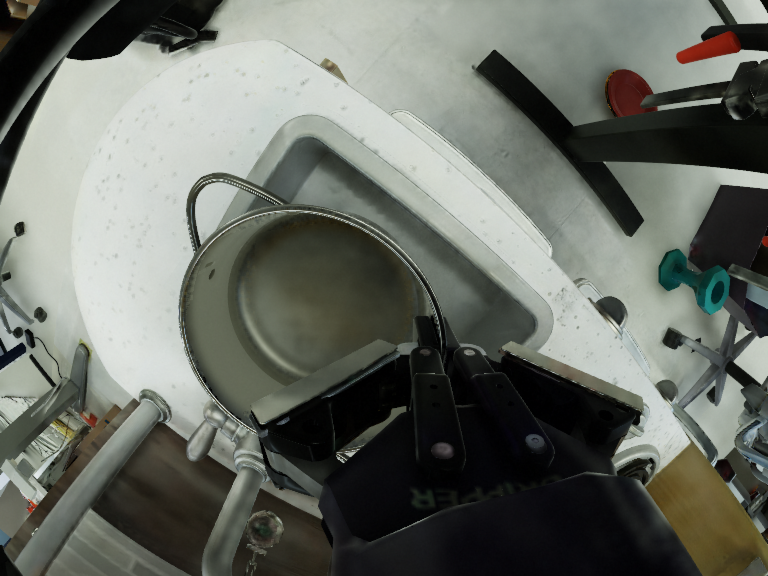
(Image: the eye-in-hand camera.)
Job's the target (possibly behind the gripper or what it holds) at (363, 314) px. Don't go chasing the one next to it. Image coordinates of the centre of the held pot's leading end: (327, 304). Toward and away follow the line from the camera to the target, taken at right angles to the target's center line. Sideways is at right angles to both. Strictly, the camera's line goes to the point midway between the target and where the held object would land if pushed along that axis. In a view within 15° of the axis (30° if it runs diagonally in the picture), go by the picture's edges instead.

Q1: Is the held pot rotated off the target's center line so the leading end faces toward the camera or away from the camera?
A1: Away
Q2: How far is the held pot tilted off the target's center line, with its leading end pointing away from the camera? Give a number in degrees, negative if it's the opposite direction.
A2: 2
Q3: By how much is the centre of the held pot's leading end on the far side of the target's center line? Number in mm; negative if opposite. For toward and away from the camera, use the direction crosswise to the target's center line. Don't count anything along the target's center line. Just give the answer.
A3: -13.2
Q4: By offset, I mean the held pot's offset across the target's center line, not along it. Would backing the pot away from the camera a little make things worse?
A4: No
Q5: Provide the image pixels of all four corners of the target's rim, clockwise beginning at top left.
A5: (302, 127), (542, 325), (411, 445), (198, 299)
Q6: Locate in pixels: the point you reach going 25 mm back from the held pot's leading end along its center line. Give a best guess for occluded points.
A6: (317, 320)
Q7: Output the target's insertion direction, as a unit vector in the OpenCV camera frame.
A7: [0.04, -0.33, 0.94]
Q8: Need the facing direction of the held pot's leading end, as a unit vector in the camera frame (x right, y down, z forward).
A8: [0.04, -0.31, 0.95]
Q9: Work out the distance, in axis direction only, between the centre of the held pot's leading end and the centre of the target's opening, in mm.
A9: 33.8
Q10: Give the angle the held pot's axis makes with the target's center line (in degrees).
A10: 2
